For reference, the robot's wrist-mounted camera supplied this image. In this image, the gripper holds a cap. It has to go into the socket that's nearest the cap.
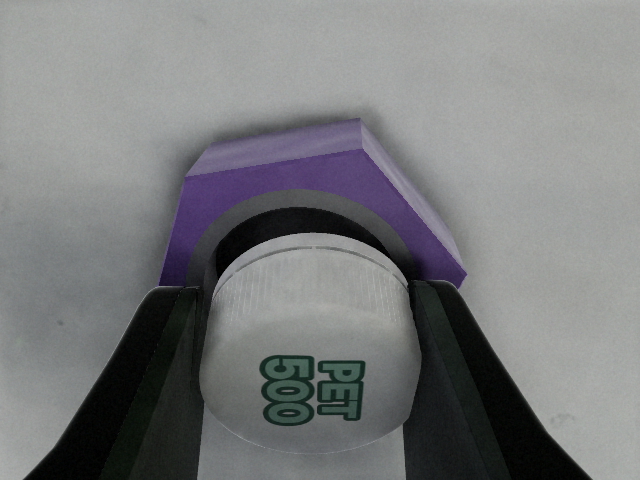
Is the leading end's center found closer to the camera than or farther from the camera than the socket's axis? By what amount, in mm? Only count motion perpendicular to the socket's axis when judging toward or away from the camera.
0 mm
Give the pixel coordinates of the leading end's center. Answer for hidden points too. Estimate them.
(312, 313)
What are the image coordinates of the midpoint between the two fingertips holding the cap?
(311, 364)
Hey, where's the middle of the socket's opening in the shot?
(301, 298)
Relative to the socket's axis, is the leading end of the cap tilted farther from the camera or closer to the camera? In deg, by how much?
9° closer
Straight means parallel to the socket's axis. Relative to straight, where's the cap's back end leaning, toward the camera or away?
It's leaning away from the camera.
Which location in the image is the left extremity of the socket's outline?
(203, 286)
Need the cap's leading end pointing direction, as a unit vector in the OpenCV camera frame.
[-0.02, -0.59, 0.81]
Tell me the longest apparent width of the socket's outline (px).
198
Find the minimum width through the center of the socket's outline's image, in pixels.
167
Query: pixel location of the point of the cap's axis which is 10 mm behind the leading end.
(313, 364)
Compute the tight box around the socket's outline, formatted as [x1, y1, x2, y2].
[203, 207, 401, 374]
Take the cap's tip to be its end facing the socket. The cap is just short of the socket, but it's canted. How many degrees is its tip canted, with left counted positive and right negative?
+5°
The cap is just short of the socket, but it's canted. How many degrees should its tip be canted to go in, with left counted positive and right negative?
-5°
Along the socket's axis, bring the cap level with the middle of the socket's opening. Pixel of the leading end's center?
(313, 300)
